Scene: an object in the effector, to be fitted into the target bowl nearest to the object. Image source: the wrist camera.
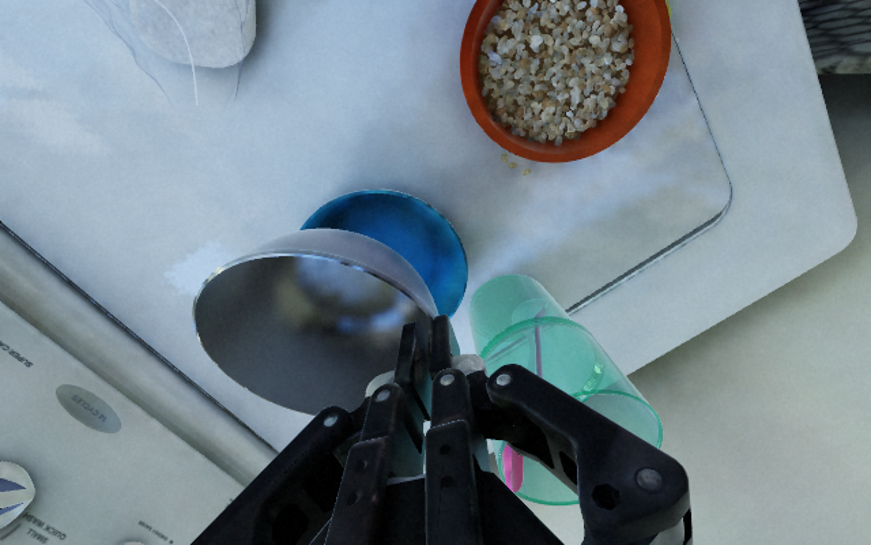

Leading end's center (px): (348, 284)
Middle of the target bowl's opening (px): (380, 275)
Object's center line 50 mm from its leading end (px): (322, 352)
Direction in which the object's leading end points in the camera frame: [0.09, -0.62, 0.78]
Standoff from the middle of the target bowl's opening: 26.0 mm
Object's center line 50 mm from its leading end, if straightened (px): (335, 329)
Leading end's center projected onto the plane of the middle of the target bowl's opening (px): (353, 267)
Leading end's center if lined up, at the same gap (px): (378, 293)

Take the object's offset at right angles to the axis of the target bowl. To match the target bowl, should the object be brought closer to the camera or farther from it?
Farther

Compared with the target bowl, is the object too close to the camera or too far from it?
Too close

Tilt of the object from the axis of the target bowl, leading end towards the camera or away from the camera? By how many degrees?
Towards, 18°
